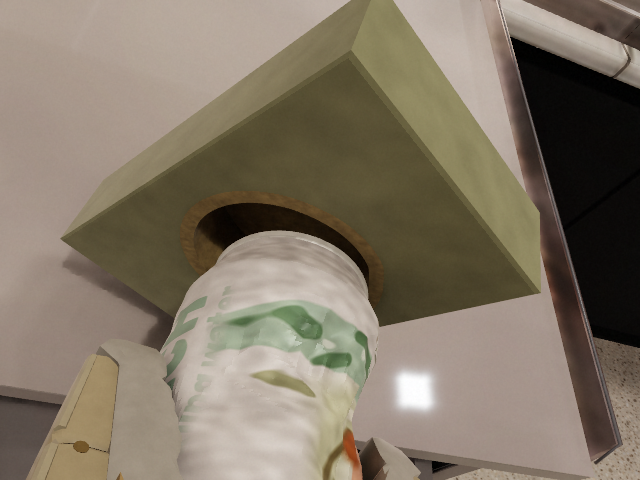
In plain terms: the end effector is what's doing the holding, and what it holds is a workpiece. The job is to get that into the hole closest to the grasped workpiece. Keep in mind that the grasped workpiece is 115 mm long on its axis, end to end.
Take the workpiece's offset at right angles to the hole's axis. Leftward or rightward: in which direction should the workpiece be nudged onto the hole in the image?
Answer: Leftward
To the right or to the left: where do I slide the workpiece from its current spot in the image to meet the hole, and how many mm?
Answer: To the left, 5.8 mm
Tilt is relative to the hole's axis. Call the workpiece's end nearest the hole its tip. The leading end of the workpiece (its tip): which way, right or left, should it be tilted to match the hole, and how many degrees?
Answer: Right, 4°
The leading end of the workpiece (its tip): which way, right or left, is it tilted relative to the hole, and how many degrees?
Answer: Left, 4°
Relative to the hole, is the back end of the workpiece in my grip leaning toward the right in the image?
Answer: Yes
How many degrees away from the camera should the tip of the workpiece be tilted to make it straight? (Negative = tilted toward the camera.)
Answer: -13°
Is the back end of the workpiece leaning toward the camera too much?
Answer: Yes
